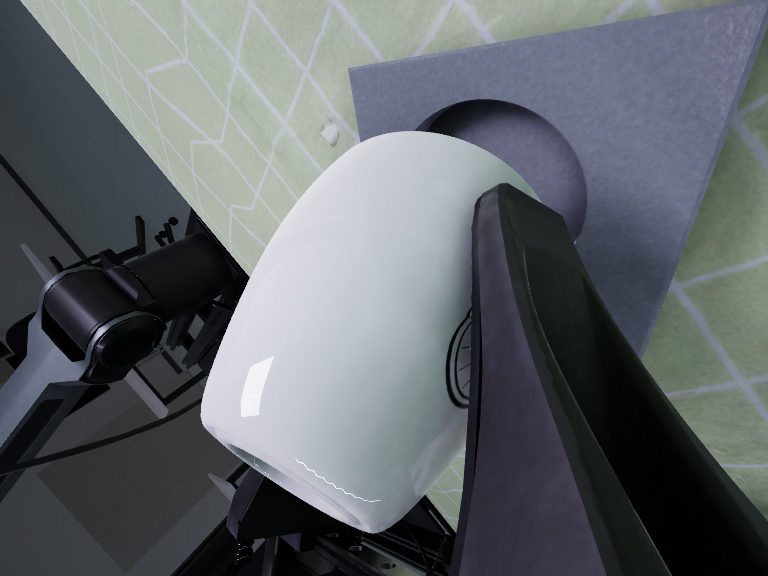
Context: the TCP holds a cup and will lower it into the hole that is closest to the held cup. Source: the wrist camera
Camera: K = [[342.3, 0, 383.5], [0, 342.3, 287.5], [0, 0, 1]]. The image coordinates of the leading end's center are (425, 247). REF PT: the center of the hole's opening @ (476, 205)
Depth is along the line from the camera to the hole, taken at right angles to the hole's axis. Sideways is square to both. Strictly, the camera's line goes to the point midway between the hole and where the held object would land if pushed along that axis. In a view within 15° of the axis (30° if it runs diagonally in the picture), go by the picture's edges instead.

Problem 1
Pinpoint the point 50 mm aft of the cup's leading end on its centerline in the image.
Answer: (349, 372)
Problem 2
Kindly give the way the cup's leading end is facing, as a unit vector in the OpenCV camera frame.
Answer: [0.44, -0.67, 0.59]
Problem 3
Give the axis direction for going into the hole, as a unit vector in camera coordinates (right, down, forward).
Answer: [0.59, -0.51, 0.63]
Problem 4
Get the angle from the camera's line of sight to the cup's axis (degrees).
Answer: 44.1°
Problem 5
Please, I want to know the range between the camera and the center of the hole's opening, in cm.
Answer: 14.7 cm
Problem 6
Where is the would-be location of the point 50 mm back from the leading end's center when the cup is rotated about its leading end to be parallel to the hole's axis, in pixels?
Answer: (317, 339)
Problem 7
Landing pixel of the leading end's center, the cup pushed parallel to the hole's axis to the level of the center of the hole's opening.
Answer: (477, 203)
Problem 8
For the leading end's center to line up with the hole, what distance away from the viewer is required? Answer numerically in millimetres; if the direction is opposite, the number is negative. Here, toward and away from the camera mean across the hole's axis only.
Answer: 0.9
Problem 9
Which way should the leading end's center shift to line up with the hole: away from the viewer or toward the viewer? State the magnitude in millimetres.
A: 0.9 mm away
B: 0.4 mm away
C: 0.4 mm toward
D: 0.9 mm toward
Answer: A
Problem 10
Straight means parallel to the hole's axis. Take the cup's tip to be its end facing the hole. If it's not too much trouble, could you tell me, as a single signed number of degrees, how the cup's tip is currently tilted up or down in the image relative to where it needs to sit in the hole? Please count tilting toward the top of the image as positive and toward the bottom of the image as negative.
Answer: +12.6°
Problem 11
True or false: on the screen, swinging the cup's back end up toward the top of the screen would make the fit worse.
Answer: False
